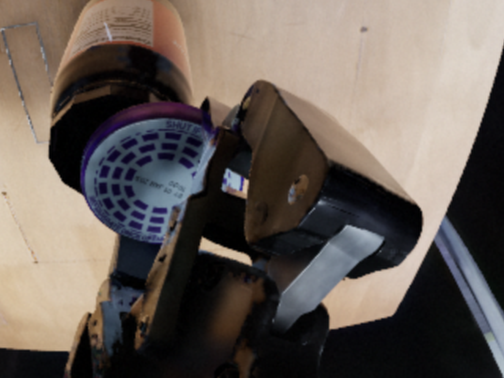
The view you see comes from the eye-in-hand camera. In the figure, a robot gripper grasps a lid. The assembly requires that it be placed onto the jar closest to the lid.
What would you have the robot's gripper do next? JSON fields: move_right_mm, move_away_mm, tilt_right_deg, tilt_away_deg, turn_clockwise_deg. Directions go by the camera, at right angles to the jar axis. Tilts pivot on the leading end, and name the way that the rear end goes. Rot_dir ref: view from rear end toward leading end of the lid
{"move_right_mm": -19.0, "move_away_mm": -2.9, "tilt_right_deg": 0, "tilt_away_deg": 6, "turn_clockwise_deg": 0}
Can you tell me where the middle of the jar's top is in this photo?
x=117, y=155
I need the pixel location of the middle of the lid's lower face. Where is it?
x=162, y=173
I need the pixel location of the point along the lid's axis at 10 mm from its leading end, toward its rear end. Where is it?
x=162, y=188
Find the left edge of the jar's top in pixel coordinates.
x=47, y=152
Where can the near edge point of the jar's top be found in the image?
x=117, y=94
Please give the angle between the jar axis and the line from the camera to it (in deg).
40 degrees
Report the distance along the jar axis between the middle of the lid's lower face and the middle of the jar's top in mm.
6.6 mm
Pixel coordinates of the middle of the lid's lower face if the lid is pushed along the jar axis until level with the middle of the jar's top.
x=162, y=162
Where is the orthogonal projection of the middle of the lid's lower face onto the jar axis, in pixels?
x=116, y=166
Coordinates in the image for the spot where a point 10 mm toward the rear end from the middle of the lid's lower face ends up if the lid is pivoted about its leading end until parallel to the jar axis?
x=162, y=189
